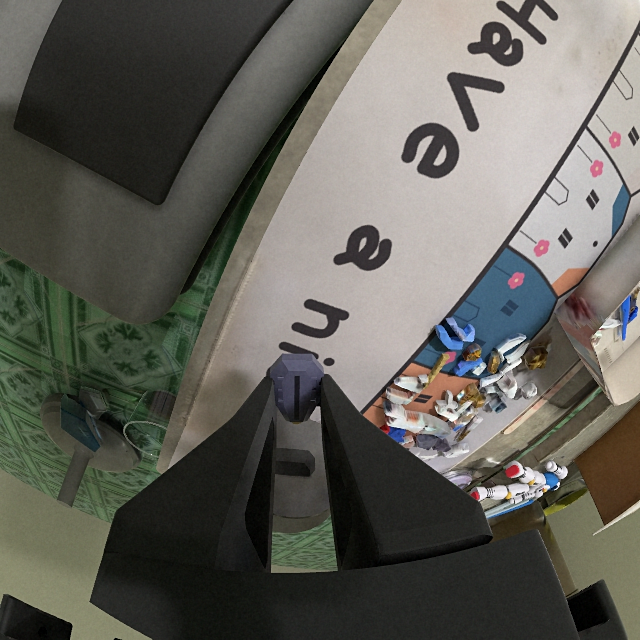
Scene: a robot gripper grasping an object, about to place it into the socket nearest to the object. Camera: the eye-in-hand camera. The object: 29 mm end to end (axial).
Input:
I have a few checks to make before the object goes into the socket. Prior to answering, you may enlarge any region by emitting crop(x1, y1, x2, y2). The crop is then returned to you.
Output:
crop(170, 310, 390, 530)
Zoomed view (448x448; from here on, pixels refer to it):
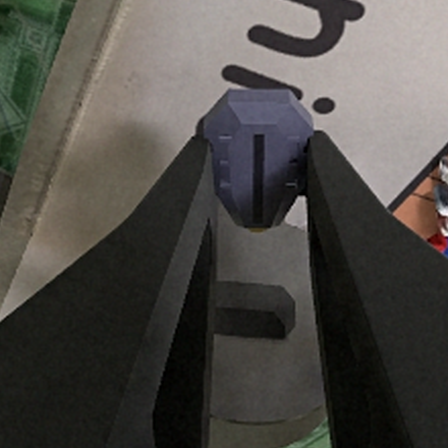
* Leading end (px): (257, 223)
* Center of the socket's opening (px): (249, 309)
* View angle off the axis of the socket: 30 deg
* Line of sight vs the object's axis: 46 deg
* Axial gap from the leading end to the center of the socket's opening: 42.9 mm
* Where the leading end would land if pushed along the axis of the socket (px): (230, 327)
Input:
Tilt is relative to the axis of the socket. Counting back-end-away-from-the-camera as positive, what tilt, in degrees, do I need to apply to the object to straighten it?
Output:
-7 degrees
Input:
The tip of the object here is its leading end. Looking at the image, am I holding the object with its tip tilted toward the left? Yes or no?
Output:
No
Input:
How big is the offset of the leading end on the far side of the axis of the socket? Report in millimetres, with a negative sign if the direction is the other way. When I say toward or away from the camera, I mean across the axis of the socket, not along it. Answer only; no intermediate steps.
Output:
-6.3
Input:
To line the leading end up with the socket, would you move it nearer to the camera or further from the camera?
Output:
Further
